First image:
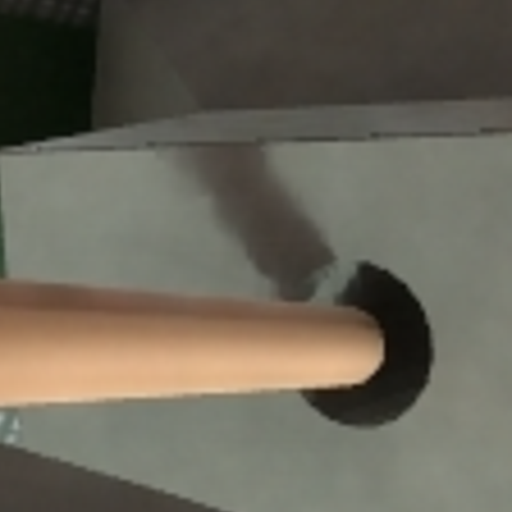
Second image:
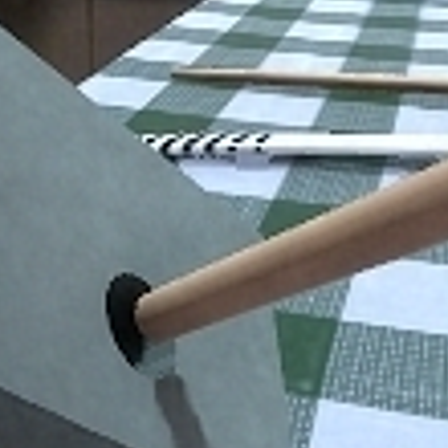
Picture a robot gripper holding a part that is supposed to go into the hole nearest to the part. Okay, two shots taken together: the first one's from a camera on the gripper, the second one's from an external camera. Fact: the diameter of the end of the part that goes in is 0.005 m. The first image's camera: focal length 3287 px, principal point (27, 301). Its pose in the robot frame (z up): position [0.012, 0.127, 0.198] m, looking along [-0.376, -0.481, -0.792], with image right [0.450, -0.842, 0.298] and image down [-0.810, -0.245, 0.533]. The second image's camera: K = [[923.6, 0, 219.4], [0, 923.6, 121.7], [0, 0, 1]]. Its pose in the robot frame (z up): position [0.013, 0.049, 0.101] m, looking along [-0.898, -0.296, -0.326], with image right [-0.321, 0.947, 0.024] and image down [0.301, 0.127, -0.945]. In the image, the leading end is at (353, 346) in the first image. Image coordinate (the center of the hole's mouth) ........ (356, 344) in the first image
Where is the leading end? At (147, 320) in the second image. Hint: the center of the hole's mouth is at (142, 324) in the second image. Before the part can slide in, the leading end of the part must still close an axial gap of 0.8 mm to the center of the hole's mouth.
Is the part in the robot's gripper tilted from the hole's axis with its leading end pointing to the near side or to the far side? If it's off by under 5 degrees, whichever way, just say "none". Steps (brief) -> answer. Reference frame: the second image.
If it were straight, the part would be seen about 58° from end-on
It's seen about 47° from end-on
Its back end leans 58 - 47 = 11° to the near side, so its leading end points to the far side
Answer: Far side

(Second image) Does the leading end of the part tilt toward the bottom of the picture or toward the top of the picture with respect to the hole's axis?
Up
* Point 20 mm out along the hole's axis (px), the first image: (178, 402)
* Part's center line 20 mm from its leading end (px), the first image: (216, 344)
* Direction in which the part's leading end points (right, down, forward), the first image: [0.44, 0.02, 0.90]
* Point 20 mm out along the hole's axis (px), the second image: (338, 233)
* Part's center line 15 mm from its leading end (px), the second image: (279, 268)
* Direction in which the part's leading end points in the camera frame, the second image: [-0.73, 0.39, 0.56]
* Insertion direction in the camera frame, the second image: [-0.81, 0.45, 0.39]
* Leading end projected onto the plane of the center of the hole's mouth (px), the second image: (140, 324)
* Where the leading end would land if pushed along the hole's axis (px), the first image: (360, 344)

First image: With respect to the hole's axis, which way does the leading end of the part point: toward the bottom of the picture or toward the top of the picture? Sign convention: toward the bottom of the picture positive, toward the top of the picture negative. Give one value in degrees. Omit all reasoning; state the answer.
6

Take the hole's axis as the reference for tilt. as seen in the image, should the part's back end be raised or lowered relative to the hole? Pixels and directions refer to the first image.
it should be lowered.
